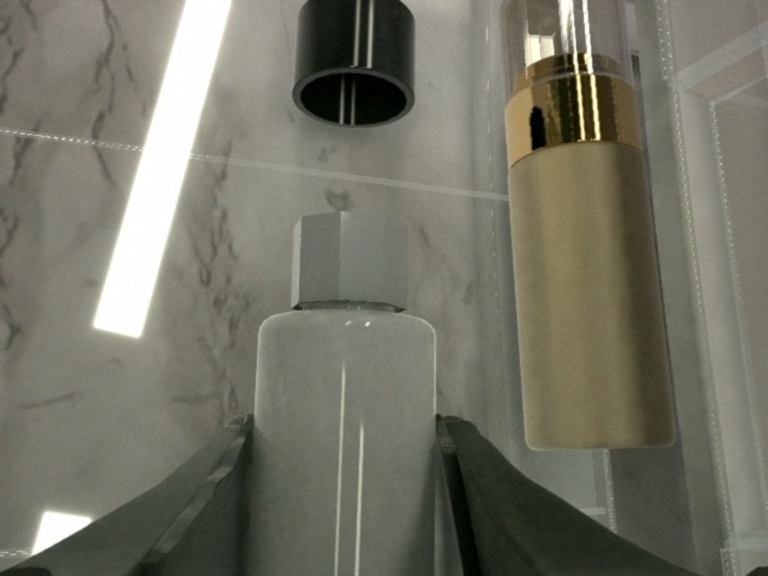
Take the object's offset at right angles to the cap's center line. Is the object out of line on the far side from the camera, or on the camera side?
On the camera side, 12.8 mm.
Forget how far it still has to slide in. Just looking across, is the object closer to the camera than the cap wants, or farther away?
closer
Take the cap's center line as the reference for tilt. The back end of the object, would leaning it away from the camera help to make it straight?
No
